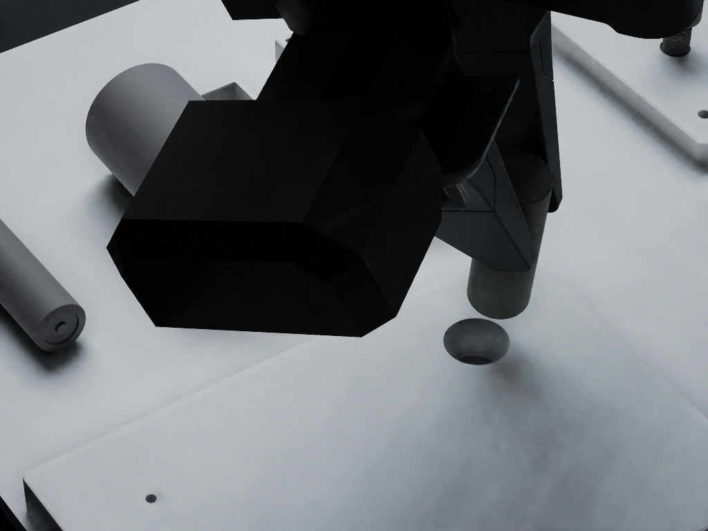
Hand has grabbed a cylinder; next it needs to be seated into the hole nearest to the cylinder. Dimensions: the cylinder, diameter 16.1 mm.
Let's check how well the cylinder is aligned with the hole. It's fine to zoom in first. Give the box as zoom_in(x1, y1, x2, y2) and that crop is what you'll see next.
zoom_in(320, 150, 660, 490)
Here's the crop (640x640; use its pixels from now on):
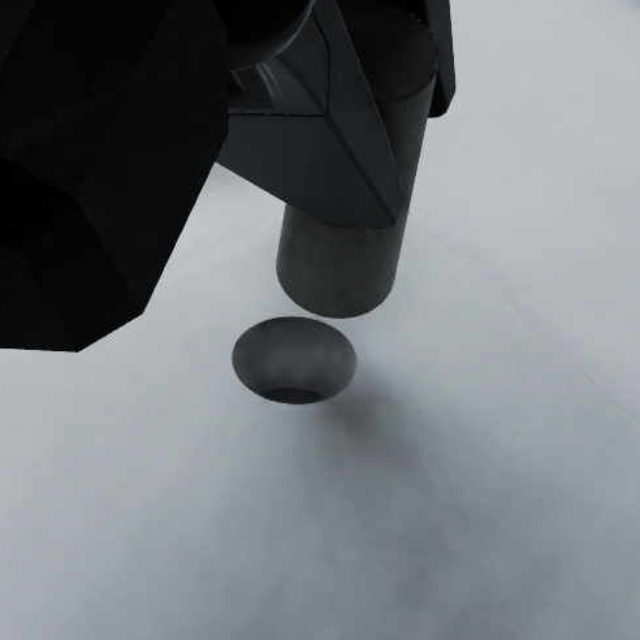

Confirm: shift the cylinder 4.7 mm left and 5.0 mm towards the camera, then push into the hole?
Not yet. Swing the cylinder's rear end 4° left and 12° away from the camera, pivoting on its leading end. Then make that move, and slide it straight in.
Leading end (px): (335, 271)
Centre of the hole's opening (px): (294, 359)
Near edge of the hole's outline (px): (291, 403)
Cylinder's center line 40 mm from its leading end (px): (367, 93)
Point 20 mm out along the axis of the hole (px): (301, 251)
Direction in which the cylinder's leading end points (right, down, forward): [-0.05, 0.57, 0.82]
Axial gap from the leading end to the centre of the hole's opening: 12.2 mm
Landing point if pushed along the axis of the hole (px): (330, 336)
